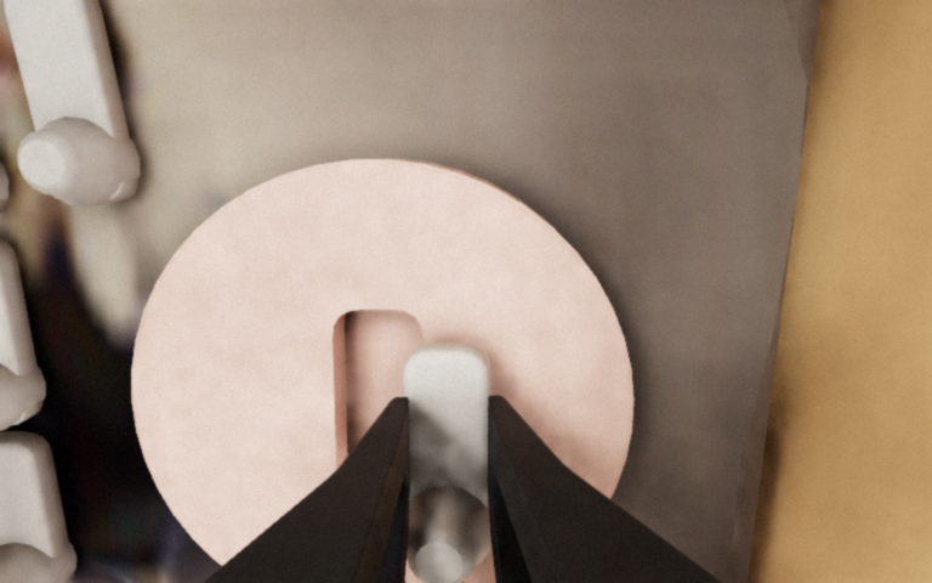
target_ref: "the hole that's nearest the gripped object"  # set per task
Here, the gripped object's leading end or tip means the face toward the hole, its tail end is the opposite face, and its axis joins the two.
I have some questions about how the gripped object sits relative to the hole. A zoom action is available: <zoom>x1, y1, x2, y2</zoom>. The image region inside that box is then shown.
<zoom>270, 173, 680, 583</zoom>
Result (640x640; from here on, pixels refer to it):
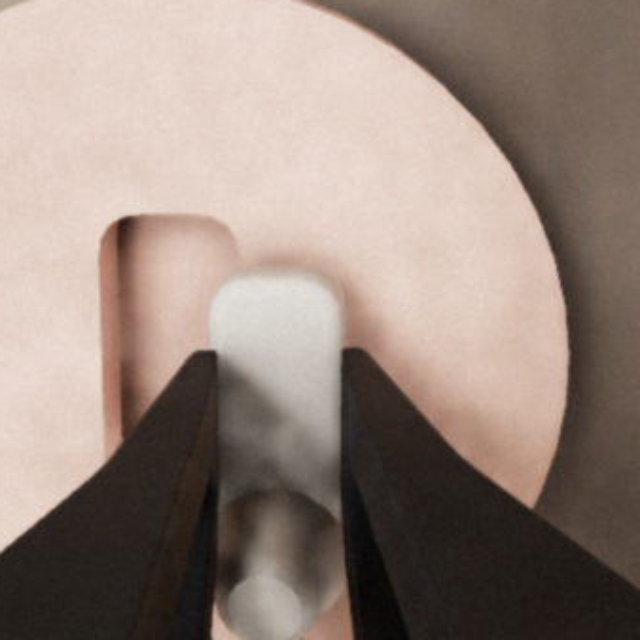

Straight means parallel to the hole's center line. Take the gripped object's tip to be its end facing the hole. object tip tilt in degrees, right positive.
6

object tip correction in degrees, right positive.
-6

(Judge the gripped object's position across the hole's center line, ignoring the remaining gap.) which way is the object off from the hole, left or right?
right

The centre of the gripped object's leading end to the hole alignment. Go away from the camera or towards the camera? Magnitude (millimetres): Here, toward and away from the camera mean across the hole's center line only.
towards, 0.6 mm

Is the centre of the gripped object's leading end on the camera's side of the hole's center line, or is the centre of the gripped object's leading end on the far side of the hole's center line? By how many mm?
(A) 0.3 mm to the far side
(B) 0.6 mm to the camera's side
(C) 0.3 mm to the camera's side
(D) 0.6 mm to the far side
D

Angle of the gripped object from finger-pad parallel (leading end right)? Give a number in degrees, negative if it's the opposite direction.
9

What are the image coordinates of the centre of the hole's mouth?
[174, 381]

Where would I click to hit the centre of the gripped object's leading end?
[283, 428]

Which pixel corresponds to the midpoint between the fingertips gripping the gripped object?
[278, 387]

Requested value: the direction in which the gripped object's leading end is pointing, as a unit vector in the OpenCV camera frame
[0.11, -0.18, 0.98]

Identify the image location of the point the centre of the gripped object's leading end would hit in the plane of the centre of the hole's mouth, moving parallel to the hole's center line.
[285, 408]
